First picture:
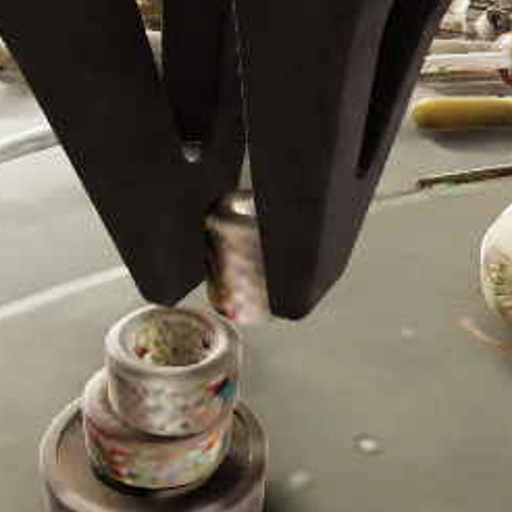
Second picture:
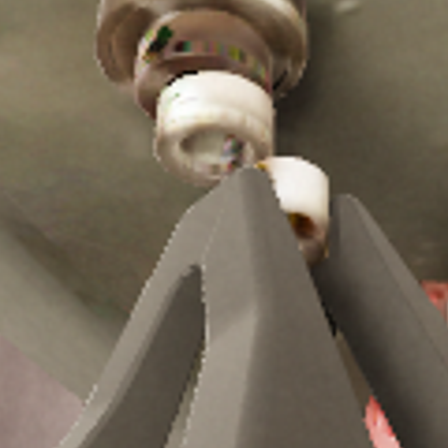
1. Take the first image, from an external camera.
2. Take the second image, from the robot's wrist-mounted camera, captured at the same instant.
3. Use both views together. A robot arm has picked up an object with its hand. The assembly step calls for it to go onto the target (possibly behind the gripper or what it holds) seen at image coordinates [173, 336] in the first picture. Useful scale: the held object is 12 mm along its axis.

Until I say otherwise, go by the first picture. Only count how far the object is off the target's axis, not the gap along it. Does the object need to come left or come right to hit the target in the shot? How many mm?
Left, 9.2 mm

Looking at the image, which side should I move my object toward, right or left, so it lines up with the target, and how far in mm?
Left, 9.2 mm
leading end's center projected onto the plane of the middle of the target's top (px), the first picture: (253, 327)
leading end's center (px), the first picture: (255, 301)

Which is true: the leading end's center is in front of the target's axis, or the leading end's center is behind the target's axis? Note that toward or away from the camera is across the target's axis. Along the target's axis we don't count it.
behind

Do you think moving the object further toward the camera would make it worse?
No
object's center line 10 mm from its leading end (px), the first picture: (255, 223)
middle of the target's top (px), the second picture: (213, 157)

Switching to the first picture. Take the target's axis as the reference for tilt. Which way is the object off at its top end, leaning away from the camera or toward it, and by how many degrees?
Away from the camera, 2°

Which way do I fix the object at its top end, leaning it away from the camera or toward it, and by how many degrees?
Toward the camera, 2°
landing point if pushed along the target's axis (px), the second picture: (285, 157)
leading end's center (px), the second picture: (285, 180)

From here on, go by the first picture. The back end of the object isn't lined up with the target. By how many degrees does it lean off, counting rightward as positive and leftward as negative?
-4°

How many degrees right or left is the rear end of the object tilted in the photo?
4° left.
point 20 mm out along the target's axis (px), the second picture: (206, 286)
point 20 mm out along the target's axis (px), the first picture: (172, 177)
